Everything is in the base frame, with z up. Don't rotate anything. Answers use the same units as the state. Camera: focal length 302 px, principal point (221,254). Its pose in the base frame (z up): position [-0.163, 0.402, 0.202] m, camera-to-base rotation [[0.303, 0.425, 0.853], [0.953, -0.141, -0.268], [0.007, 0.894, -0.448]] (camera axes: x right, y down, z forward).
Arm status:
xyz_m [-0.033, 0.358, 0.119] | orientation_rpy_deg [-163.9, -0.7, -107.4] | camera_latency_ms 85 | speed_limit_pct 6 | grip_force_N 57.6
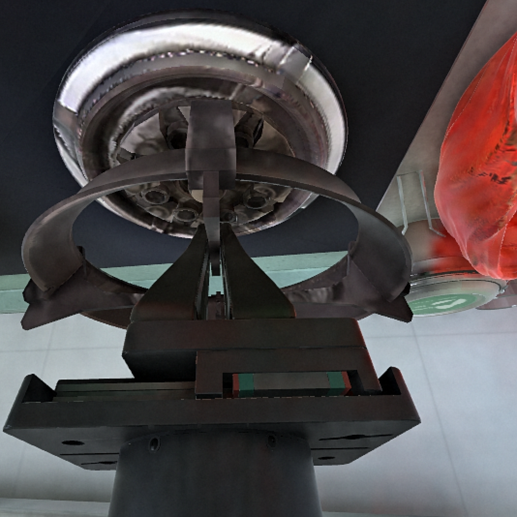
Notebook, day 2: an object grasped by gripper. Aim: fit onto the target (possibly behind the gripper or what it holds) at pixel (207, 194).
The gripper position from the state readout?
[-0.033, 0.358, 0.119]
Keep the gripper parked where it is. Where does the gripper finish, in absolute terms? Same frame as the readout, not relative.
[-0.033, 0.358, 0.119]
